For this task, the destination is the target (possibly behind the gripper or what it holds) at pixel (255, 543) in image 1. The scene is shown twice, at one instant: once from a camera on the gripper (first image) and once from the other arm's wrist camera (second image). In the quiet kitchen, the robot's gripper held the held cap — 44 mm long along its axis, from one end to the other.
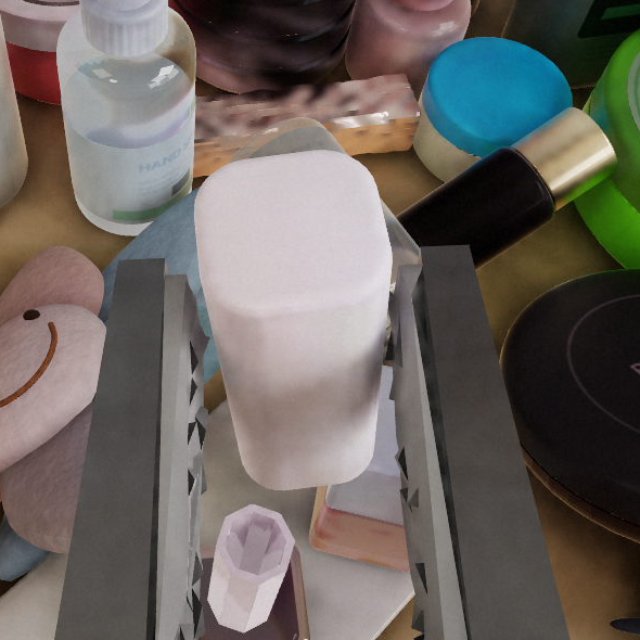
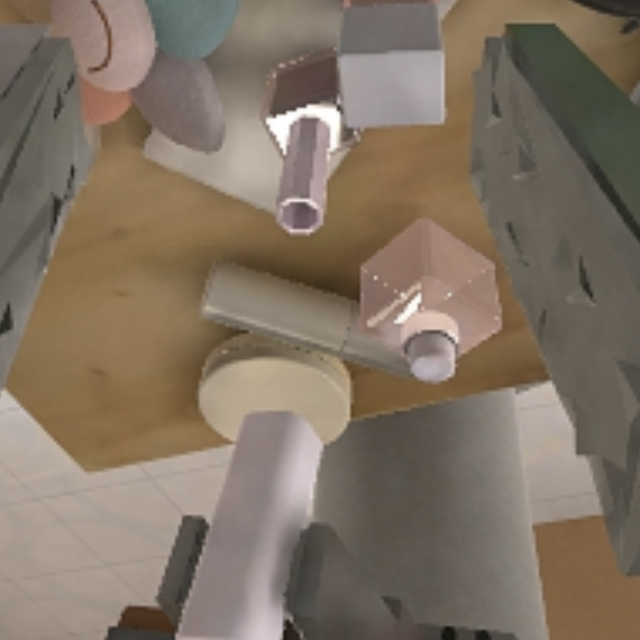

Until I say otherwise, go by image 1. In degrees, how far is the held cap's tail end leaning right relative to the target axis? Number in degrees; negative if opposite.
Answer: -8

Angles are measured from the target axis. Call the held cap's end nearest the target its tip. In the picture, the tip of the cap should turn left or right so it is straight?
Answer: left

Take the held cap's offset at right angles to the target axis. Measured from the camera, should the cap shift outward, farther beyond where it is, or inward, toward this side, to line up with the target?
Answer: Outward

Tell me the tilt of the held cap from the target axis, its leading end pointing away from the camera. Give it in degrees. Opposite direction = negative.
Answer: 3

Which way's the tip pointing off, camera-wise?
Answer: Away from the camera.

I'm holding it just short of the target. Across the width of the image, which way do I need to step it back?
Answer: To the left.

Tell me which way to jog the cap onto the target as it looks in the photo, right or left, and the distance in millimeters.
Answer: Left, 2 millimeters
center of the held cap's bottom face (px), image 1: x=303, y=423
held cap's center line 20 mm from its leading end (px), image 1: x=298, y=349
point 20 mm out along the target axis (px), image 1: x=265, y=507
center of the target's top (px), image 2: x=299, y=216
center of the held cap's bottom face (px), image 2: x=282, y=432
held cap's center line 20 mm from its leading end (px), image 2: x=258, y=525
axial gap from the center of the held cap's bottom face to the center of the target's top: 65 mm
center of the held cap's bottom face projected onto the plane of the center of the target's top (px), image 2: x=306, y=226
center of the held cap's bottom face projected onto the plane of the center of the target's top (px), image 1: x=260, y=567
